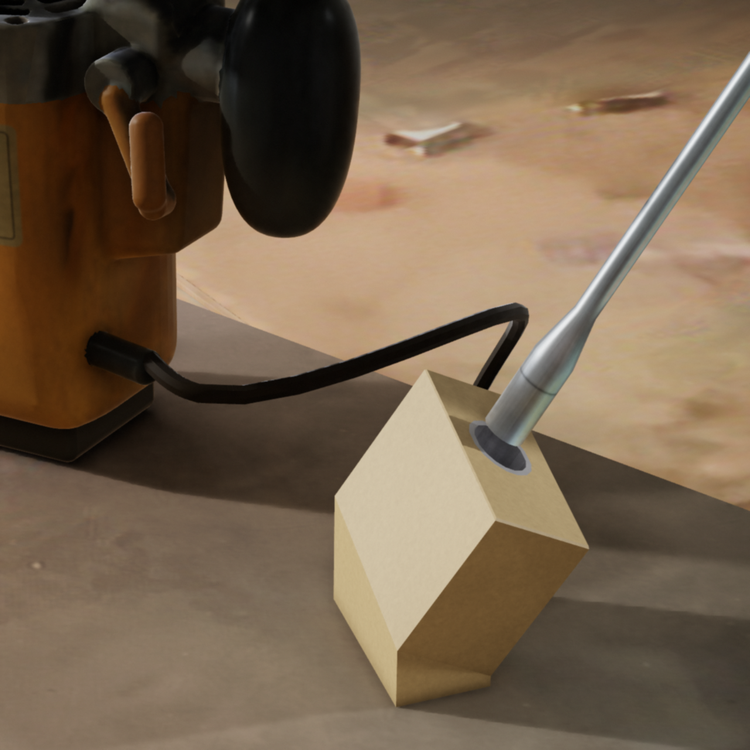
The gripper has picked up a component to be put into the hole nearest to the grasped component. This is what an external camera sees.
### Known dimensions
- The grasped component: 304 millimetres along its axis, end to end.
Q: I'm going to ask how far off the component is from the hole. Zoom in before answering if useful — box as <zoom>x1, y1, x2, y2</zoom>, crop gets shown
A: <zoom>400, 270, 640, 510</zoom>
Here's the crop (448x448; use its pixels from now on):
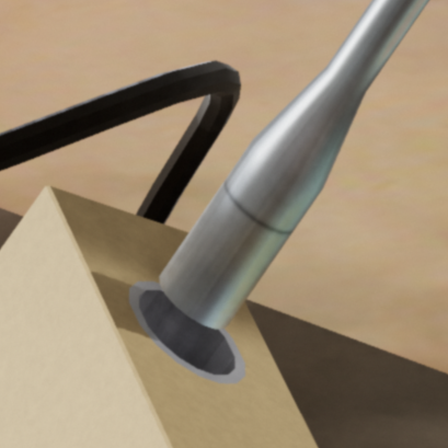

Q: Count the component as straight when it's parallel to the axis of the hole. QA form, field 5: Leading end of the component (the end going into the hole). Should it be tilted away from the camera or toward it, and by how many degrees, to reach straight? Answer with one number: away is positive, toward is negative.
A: 3°

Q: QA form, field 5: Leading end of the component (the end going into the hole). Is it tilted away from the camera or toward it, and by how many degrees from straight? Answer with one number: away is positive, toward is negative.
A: -3°

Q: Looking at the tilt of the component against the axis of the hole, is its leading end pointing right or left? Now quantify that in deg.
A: 3° right
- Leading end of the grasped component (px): (193, 301)
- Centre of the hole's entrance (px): (187, 332)
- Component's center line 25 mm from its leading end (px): (270, 184)
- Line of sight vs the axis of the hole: 65°
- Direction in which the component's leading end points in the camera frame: [-0.50, 0.79, 0.37]
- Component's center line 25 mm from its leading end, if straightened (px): (274, 190)
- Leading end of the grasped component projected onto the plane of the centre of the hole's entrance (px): (177, 323)
